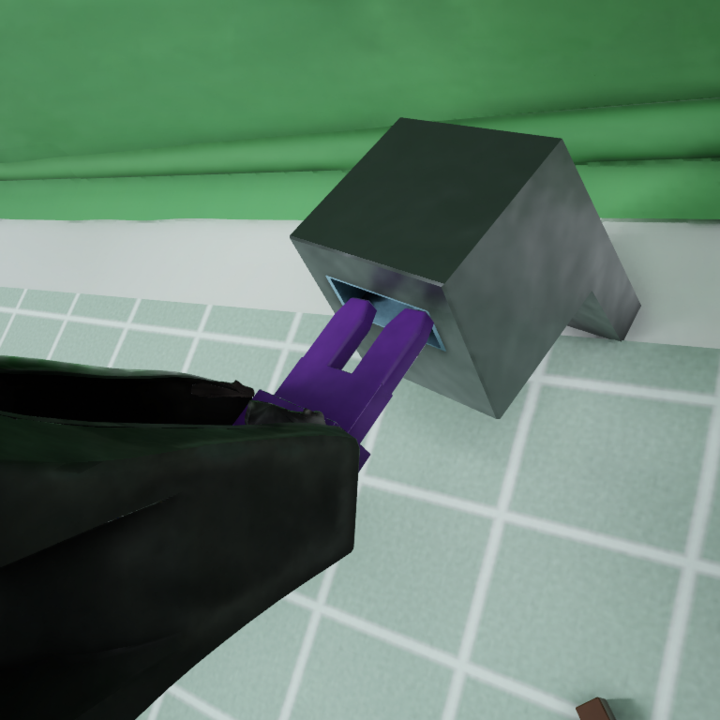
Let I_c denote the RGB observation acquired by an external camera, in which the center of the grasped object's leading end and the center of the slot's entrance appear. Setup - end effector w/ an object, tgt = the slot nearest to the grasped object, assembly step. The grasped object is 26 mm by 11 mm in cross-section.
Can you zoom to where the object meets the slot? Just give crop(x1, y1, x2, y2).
crop(290, 200, 570, 480)
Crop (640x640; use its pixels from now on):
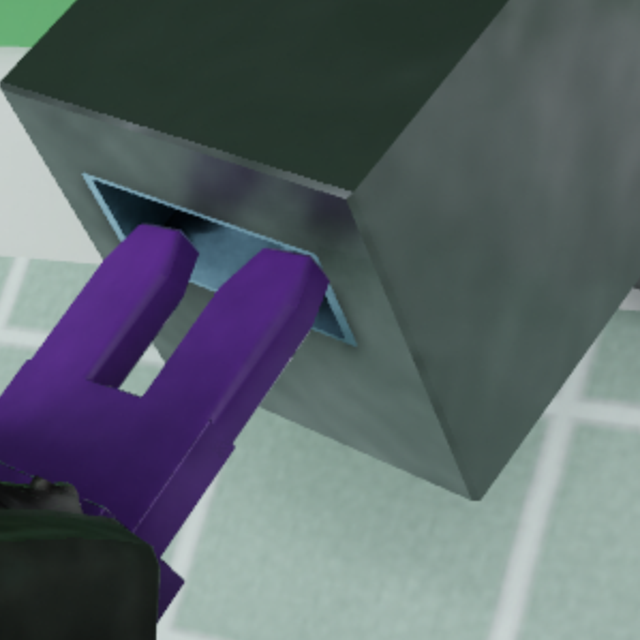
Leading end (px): (233, 247)
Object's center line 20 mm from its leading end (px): (101, 433)
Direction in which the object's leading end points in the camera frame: [0.56, -0.79, 0.25]
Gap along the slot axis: 2.2 mm
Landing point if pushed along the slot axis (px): (248, 229)
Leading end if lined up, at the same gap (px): (200, 274)
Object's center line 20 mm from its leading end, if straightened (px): (89, 420)
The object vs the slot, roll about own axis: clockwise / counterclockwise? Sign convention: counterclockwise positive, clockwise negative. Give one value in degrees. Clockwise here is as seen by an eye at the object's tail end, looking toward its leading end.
12
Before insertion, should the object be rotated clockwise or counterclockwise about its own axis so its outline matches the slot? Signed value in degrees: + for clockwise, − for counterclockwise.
12
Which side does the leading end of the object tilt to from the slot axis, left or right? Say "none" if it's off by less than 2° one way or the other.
Left
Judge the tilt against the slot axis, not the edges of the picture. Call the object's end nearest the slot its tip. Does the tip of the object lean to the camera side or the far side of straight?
It leans to the camera side, by 4°.
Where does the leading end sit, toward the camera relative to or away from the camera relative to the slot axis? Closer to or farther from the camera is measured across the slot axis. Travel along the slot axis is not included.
Toward
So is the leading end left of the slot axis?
No
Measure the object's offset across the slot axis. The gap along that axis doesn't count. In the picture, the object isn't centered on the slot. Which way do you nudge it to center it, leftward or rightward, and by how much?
Leftward, 0.7 mm
